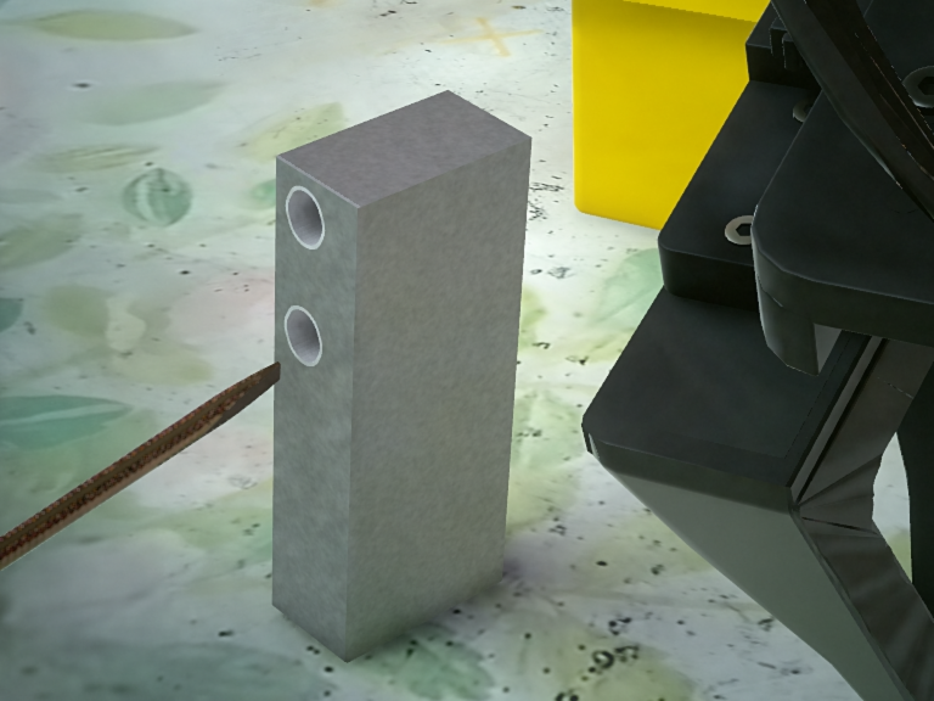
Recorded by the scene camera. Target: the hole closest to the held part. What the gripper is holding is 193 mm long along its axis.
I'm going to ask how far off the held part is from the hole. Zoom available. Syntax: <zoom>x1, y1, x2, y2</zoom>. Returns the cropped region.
<zoom>120, 250, 330, 460</zoom>
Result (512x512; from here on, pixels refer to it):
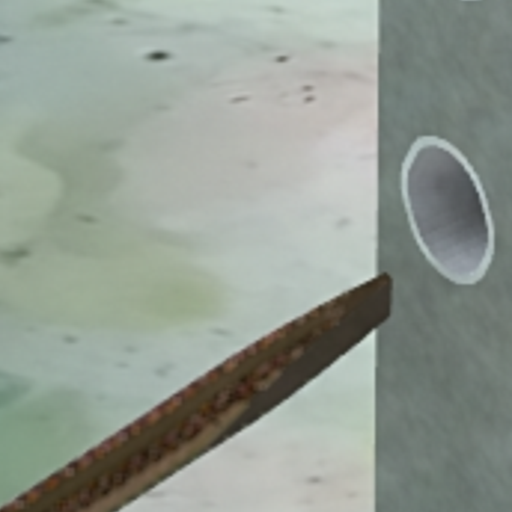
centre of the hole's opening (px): [447, 210]

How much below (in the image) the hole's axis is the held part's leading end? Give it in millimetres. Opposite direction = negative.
4.2
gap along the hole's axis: 3.6 mm
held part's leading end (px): [388, 293]

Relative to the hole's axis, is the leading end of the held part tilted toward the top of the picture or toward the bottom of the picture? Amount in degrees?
up, 9°

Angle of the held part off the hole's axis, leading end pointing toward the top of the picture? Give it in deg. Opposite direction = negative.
9

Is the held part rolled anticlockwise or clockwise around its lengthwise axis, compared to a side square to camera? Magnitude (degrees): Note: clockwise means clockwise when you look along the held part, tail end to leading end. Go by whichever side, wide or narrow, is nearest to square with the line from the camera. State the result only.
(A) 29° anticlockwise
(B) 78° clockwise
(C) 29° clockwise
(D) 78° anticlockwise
A
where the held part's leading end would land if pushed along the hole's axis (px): [424, 278]

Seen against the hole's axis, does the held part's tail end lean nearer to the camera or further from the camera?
further

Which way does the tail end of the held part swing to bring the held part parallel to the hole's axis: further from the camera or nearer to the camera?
nearer
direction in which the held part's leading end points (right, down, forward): [0.74, -0.51, 0.44]

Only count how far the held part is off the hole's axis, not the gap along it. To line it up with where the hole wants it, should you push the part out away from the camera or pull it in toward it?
Pull in

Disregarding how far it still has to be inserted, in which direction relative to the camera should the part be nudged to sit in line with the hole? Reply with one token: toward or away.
toward
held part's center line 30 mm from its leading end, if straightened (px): [79, 429]
